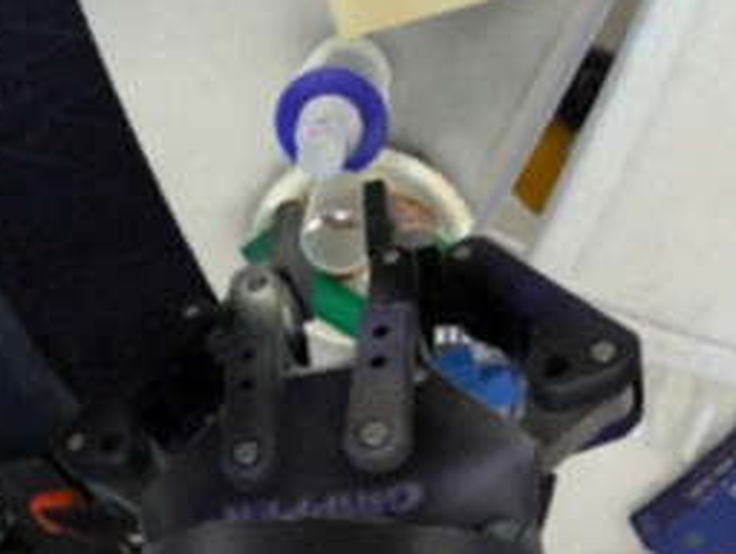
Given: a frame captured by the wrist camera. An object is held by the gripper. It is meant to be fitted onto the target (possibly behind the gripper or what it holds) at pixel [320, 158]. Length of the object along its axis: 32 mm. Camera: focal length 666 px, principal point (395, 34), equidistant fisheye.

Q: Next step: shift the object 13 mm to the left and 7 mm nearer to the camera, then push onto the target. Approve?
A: Yes. It's already straight, so go ahead.
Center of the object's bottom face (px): (344, 202)
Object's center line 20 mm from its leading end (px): (340, 226)
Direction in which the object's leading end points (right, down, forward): [0.00, -0.14, 0.99]
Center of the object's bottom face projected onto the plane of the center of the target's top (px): (348, 185)
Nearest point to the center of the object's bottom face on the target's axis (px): (314, 173)
